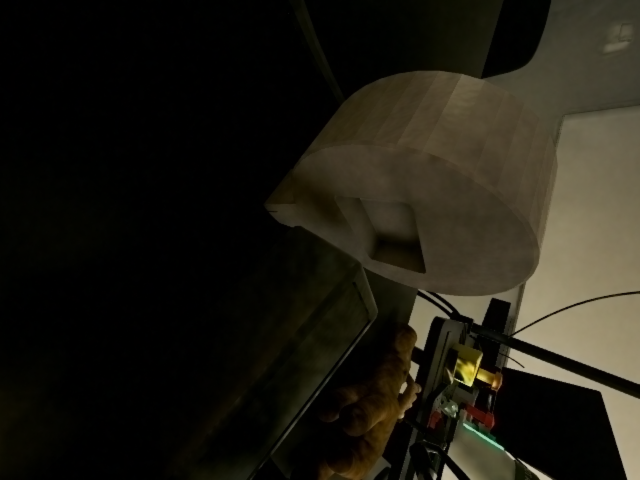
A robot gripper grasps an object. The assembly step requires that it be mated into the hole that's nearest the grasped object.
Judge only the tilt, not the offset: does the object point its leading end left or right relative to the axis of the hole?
right
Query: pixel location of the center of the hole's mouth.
(384, 238)
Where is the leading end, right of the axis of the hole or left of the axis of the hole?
left
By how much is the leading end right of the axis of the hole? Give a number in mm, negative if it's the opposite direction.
-8
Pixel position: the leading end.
(344, 271)
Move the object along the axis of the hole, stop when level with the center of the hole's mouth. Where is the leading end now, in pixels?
(366, 230)
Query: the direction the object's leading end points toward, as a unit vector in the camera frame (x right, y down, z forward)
[0.66, -0.70, 0.27]
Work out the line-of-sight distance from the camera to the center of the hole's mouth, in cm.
10.2 cm
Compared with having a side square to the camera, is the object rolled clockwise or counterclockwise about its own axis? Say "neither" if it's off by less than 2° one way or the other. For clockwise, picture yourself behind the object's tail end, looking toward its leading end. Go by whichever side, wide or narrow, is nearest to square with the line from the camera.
counterclockwise
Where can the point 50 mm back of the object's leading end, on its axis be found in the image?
(257, 374)
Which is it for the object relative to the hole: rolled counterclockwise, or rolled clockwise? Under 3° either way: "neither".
clockwise
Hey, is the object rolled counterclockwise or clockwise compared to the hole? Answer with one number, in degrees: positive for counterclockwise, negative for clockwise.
-6
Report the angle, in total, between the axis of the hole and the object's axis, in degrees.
11°
